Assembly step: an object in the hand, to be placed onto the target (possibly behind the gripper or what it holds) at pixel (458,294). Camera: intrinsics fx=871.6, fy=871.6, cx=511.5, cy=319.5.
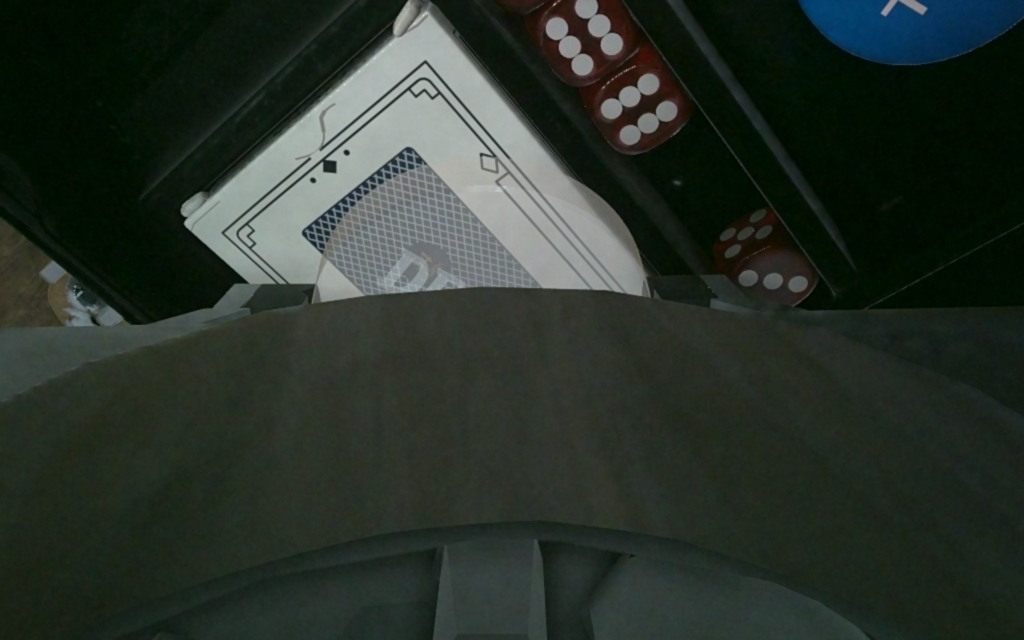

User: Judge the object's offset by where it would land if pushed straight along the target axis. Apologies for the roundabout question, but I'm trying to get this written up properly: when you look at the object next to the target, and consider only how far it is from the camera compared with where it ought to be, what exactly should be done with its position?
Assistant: Move it farther from the camera
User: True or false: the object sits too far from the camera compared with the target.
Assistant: False
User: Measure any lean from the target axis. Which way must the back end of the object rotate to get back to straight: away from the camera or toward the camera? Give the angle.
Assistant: Toward the camera, 4°
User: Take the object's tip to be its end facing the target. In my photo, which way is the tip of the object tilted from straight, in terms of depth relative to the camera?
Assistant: Toward the camera
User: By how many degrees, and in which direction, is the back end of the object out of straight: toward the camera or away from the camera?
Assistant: 4°, away from the camera
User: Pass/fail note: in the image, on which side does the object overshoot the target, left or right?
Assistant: Right
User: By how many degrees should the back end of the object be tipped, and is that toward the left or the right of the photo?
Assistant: 7°, toward the left.
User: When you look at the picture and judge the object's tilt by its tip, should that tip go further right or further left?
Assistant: The tip should go further right.
